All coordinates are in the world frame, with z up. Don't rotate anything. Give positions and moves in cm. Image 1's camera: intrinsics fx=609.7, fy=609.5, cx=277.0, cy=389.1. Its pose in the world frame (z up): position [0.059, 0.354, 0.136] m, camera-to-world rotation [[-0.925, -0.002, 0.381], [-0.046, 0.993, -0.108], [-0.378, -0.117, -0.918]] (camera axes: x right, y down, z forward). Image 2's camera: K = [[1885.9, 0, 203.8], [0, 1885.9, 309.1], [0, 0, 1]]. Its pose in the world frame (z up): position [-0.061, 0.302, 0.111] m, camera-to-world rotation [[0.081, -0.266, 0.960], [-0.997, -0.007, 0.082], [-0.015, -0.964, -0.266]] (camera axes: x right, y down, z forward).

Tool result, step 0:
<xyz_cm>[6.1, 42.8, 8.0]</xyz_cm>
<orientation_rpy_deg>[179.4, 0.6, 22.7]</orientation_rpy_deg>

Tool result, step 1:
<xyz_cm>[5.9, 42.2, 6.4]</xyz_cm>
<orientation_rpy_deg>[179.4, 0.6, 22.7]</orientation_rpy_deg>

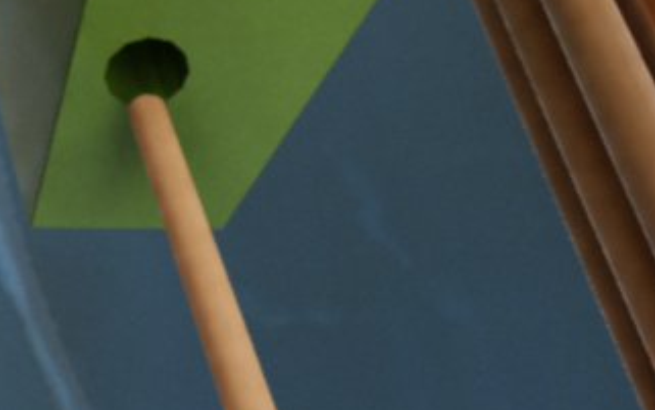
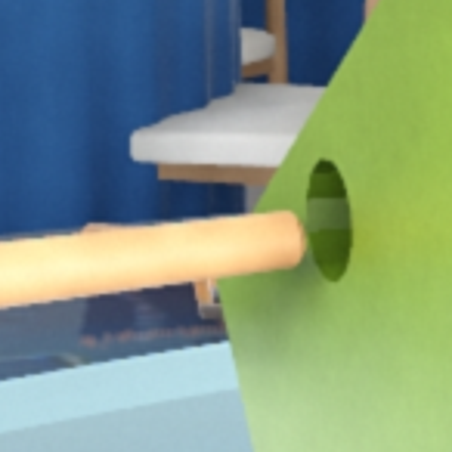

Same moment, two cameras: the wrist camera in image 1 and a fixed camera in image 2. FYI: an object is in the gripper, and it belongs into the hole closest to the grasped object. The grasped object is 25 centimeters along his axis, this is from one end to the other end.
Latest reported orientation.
[179.4, 0.6, 22.7]
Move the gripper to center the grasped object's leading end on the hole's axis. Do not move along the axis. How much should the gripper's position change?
[-0.2, -0.1, 0.2]
